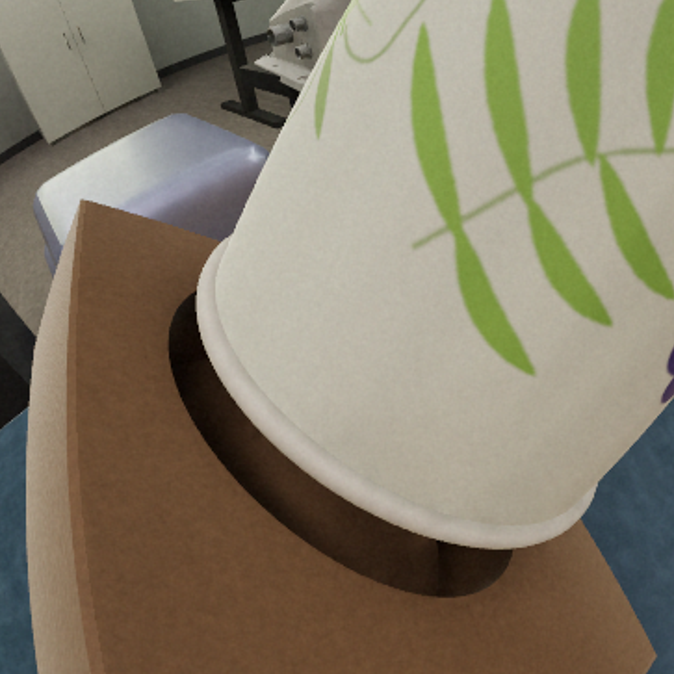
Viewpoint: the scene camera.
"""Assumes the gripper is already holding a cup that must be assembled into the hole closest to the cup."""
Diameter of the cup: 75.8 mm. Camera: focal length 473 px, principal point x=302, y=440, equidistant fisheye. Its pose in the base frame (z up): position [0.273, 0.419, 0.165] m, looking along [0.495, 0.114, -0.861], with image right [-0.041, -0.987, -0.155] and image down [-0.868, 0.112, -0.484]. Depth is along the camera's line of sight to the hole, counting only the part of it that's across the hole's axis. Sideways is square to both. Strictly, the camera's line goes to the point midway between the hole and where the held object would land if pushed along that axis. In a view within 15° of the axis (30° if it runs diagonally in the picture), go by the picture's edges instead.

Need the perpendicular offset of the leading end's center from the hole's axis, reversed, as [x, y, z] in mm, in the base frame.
[0.2, 0.2, 0.1]
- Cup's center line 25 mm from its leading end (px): x=501, y=228
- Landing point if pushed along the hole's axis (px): x=370, y=410
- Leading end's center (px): x=423, y=350
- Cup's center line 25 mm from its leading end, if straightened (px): x=520, y=237
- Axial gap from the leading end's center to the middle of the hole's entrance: 15.1 mm
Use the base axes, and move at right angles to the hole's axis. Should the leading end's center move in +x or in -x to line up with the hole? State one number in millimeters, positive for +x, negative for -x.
0.2
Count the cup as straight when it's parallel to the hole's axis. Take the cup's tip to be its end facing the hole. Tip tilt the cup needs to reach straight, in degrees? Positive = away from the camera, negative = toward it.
-15°
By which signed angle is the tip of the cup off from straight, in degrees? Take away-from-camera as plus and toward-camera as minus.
+15°
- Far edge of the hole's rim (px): x=412, y=360
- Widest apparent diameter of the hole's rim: 420 px
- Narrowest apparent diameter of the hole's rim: 207 px
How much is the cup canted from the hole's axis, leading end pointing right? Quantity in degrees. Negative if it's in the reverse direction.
6
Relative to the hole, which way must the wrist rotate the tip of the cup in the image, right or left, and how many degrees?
Left, 6 degrees
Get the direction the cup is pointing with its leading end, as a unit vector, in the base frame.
[-0.13, 0.46, -0.88]
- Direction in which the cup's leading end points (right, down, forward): [-0.32, 0.59, 0.74]
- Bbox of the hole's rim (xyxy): [169, 281, 514, 596]
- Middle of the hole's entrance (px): x=369, y=409
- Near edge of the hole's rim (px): x=270, y=518
